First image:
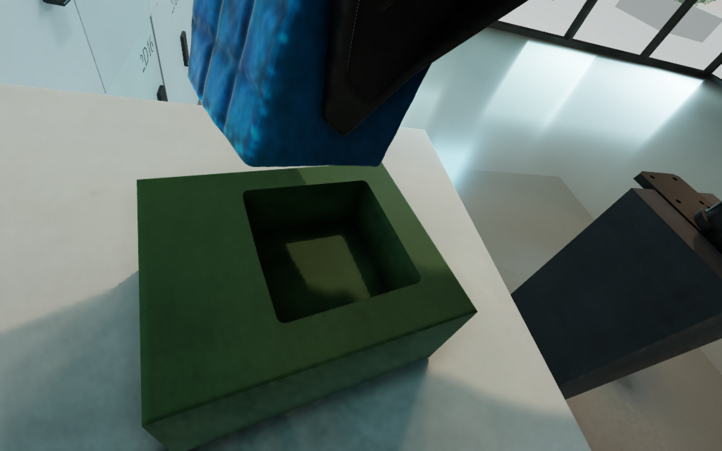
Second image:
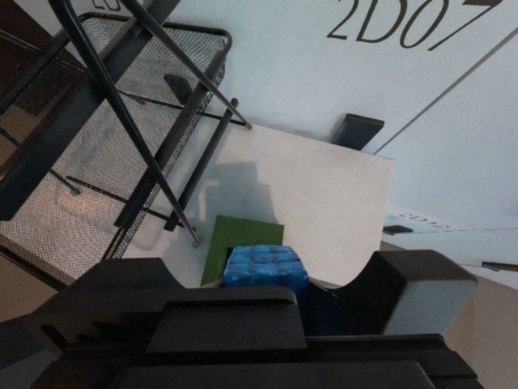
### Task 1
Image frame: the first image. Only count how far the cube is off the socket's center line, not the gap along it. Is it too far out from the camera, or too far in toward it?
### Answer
Too far out from the camera, 21 mm.

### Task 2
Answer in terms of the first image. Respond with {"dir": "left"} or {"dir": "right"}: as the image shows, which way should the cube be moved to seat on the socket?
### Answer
{"dir": "right"}

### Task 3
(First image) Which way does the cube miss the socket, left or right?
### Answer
left

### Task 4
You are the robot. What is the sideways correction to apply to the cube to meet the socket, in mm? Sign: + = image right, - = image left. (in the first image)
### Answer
+26 mm

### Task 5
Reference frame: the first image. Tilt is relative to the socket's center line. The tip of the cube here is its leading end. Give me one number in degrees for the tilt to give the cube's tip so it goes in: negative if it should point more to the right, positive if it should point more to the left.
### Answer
-10°

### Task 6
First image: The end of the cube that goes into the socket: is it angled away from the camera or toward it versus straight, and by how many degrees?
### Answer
Toward the camera, 13°

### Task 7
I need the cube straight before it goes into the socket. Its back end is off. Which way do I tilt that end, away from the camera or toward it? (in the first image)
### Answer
Toward the camera.

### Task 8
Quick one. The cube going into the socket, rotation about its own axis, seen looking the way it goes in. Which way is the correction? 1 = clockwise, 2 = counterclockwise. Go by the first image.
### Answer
1

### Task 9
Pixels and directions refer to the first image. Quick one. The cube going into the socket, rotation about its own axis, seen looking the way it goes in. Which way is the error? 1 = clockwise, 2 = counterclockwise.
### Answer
2
